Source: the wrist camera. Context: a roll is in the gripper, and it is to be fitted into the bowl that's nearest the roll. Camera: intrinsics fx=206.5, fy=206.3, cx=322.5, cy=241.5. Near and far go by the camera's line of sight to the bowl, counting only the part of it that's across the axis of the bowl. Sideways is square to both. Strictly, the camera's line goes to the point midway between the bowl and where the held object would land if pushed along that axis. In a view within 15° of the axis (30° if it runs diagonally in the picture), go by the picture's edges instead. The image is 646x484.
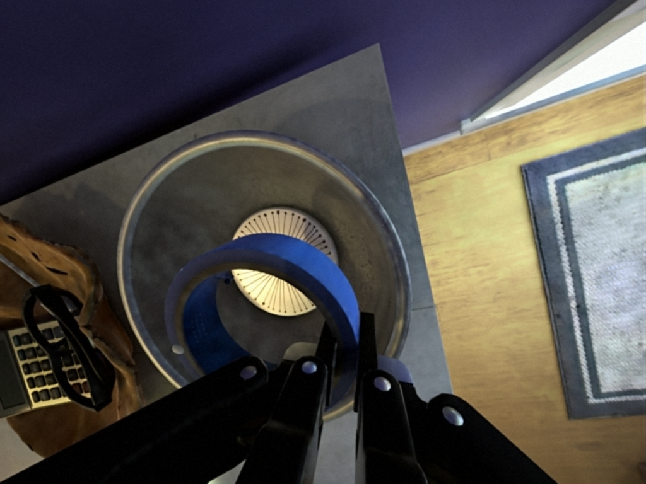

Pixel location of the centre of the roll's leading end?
[275, 312]
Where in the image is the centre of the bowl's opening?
[245, 299]
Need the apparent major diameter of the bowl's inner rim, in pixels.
300
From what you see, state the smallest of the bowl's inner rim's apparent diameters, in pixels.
259
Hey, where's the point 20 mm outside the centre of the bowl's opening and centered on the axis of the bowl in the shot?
[225, 315]
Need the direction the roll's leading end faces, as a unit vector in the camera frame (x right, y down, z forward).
[0.18, -0.28, 0.94]
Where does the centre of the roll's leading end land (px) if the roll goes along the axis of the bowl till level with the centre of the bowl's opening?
[281, 305]
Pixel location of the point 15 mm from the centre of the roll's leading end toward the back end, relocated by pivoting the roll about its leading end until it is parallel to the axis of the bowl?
[264, 327]
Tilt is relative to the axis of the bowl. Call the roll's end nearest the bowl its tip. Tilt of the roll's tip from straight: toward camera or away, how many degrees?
Toward, 5°
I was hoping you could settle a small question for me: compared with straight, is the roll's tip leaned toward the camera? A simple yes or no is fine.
Yes
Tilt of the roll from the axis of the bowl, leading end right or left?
left
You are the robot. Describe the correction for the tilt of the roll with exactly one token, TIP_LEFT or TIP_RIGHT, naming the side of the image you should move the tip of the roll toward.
TIP_RIGHT
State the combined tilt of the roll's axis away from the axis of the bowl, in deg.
6
